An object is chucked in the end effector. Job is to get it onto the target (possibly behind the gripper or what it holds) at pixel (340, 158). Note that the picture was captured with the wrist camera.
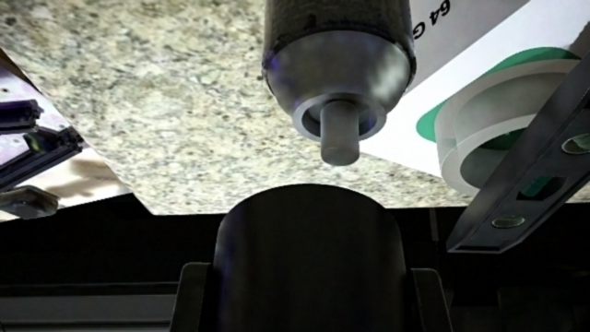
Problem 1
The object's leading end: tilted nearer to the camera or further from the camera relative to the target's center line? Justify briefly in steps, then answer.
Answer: If it were straight, the object would be seen about 70° from end-on
It's seen about 54° from end-on
Its rear end leans 70 - 54 = 16° nearer to the camera, so its leading end points further from the camera
Final answer: further

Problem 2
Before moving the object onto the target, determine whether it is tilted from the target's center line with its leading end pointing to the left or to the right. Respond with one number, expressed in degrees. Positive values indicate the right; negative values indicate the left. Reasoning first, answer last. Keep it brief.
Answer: Leading end at [308, 244]
20 mm back along its center line: [308, 307]
If it were straight, that would be at [308, 316]
The difference has a component of 1.1 px to the right
At about 3.84 px/mm, that's 1.1 / 3.84 = 0.3 mm
Its rear end leans asin(0.3 / 20) = 1° that way, so its leading end points to the left
Final answer: -1

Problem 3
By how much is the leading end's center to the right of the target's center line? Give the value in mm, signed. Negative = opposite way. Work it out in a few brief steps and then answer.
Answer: Leading end at [308, 244], target at [340, 158]
Gap along the axis ≈ 27.5 mm
Pushed straight on, it lands at [309, 158]
Its miss has a component of 31.1 px to the left
Scale that way ≈ 3.27 px/mm
Offset = 31.1 / 3.27 = 9.5 mm
Final answer: -9.5

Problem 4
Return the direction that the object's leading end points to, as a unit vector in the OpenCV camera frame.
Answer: [0.02, -0.71, 0.70]
